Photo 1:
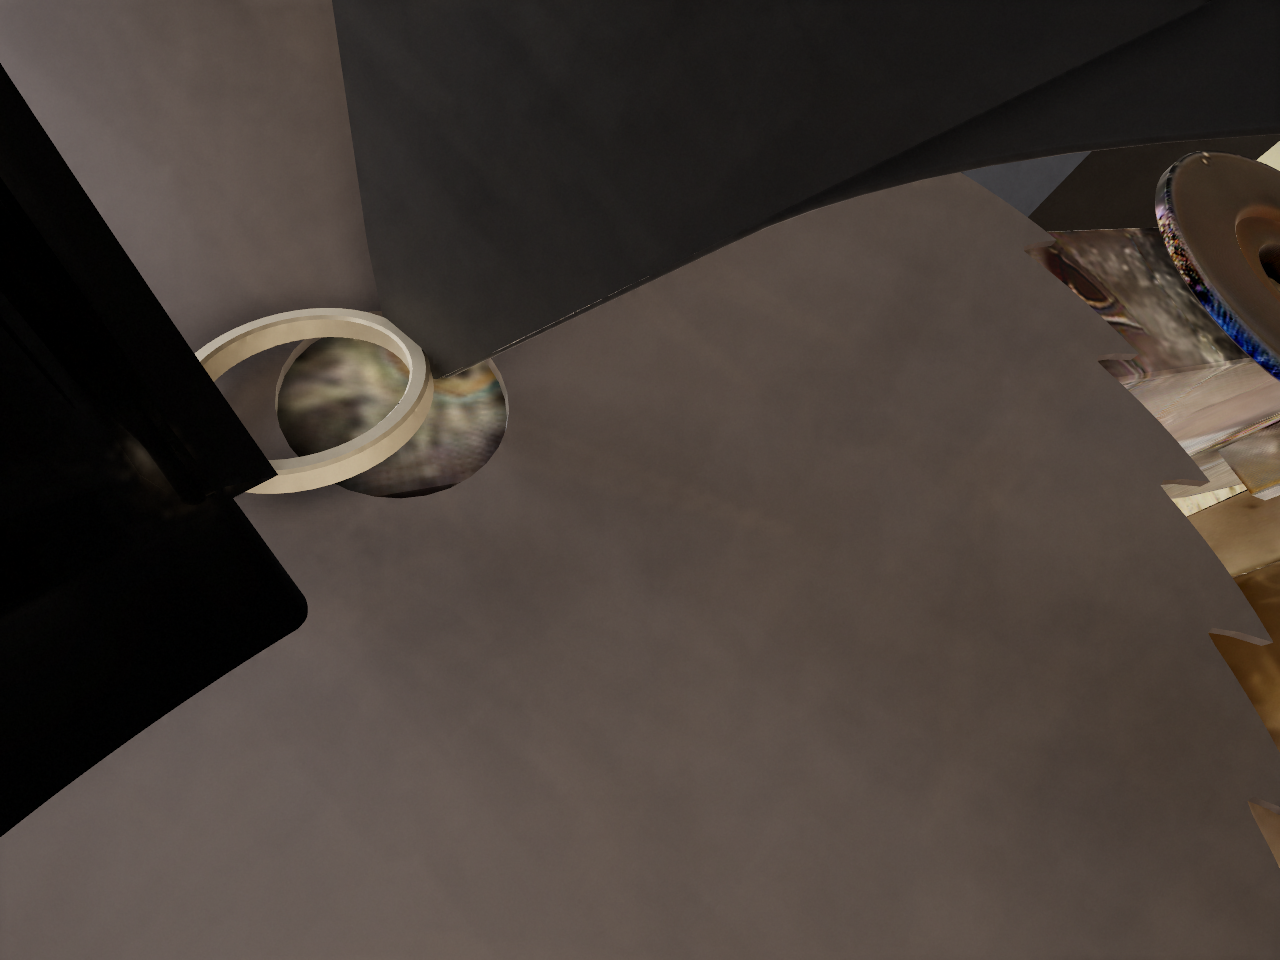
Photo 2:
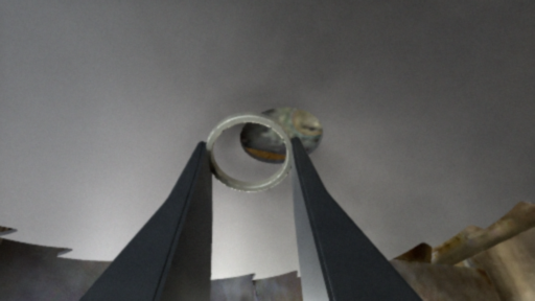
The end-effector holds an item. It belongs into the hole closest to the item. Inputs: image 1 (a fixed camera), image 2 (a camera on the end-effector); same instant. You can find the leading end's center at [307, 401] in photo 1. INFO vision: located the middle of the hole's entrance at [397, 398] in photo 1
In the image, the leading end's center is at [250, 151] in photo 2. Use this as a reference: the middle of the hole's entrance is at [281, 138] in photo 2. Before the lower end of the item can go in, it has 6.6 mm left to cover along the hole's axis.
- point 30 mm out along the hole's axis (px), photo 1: [400, 240]
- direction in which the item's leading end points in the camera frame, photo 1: [-0.03, 0.67, 0.74]
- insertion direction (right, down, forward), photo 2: [-0.06, -0.76, 0.64]
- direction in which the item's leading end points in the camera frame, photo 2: [-0.02, -0.50, 0.87]
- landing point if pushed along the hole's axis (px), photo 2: [249, 137]
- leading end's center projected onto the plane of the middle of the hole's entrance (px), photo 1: [312, 429]

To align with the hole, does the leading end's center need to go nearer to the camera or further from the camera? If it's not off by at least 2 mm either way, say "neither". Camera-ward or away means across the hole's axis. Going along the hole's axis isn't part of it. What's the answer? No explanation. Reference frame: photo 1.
further

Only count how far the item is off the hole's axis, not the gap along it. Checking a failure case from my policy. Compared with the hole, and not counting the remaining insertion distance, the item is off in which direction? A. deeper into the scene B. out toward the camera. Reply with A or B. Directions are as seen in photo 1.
B

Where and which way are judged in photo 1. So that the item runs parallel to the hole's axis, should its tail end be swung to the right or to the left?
right

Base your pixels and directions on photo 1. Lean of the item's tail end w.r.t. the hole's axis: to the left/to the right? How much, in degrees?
11 deg left

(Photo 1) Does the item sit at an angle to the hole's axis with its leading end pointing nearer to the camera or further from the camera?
nearer

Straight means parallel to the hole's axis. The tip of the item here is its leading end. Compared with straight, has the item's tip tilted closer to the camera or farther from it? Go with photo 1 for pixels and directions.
Closer to the camera.

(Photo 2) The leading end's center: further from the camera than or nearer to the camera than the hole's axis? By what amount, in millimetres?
1.6 mm nearer

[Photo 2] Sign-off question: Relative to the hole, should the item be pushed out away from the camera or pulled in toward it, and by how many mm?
Out away from the camera, 1.6 mm
